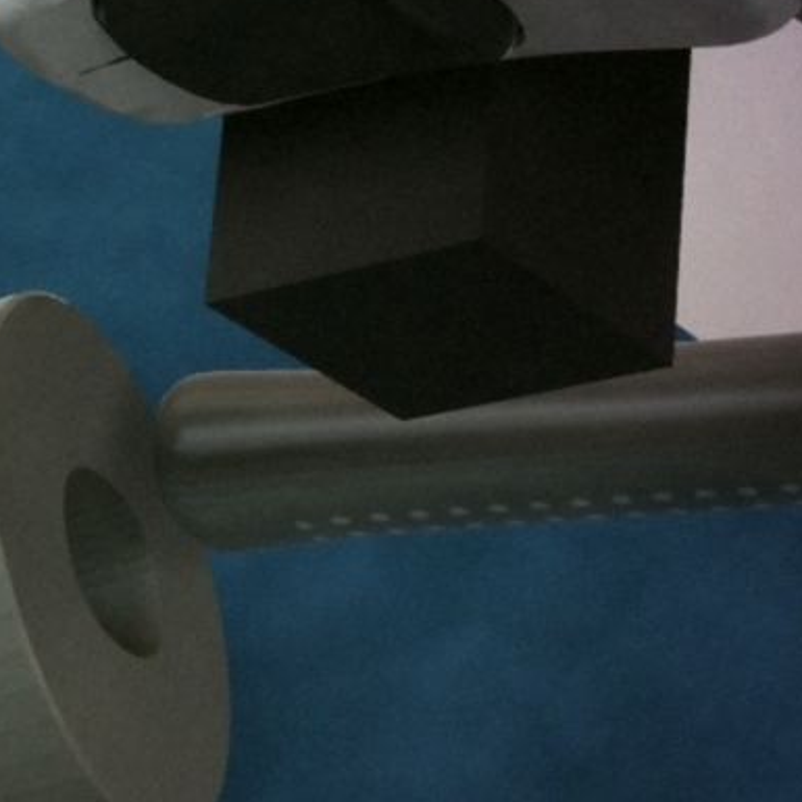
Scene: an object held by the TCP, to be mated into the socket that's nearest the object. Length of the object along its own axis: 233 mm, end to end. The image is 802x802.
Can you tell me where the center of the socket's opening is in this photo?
[113, 562]

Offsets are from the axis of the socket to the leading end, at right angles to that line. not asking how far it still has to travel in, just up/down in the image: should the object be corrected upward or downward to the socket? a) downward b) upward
a

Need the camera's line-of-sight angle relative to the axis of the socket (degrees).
70°

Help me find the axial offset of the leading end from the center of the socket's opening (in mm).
11.3 mm

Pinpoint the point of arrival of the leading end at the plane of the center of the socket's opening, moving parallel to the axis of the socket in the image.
[101, 492]

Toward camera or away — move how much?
2.4 mm toward the camera.

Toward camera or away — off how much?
2.4 mm away from the camera.

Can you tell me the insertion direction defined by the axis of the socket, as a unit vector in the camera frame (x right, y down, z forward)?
[-0.90, 0.27, 0.35]

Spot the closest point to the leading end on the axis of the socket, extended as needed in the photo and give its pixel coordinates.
[204, 536]

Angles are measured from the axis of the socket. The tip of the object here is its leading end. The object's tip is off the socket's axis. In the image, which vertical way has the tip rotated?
Up

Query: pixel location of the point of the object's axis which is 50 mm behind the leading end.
[613, 434]

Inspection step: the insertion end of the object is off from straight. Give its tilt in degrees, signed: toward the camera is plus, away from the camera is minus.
-6°

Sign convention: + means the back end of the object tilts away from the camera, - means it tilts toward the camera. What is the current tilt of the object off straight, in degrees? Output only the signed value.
-6

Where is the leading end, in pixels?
[191, 465]

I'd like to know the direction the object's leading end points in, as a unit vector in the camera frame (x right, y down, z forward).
[-0.89, 0.07, 0.45]
